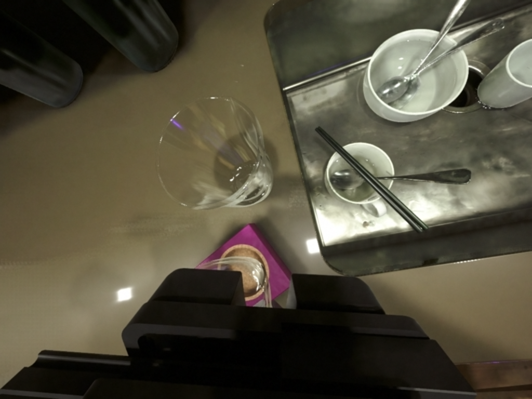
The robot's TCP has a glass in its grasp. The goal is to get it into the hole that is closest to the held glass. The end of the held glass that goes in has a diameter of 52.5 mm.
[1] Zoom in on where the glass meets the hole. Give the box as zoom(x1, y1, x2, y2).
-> zoom(200, 230, 320, 350)
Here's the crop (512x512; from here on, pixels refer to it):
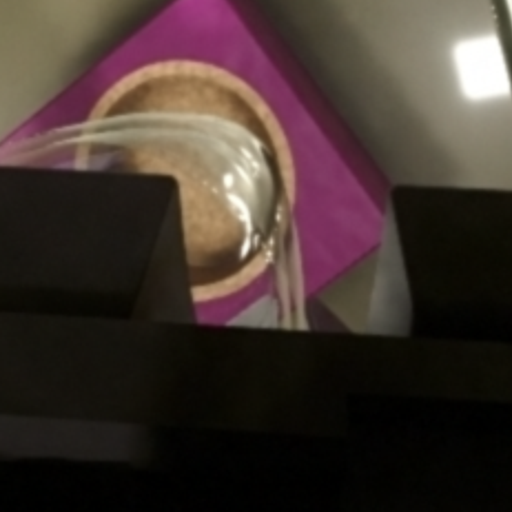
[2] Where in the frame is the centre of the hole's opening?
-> [181, 178]
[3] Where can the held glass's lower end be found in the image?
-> [202, 198]
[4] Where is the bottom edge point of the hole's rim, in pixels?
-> [179, 287]
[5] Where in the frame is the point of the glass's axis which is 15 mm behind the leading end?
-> [186, 220]
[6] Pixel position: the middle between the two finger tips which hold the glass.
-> [288, 317]
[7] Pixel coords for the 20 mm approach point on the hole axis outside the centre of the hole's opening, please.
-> [152, 202]
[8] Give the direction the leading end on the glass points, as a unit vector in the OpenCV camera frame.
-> [0.16, 0.06, 0.98]
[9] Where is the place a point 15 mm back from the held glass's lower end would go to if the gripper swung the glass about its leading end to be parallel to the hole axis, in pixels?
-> [183, 217]
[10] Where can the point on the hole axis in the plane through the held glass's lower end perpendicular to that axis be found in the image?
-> [179, 180]
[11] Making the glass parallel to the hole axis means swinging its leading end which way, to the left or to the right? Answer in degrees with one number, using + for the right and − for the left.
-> 3
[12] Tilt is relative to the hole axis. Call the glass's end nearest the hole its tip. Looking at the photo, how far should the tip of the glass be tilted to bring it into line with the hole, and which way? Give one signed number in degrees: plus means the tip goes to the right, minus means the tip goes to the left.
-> 3°
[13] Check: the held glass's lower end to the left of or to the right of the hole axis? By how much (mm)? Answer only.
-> right, 6.5 mm
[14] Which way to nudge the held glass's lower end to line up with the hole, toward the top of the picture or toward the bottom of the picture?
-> up
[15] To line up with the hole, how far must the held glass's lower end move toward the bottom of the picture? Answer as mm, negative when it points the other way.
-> -4.4
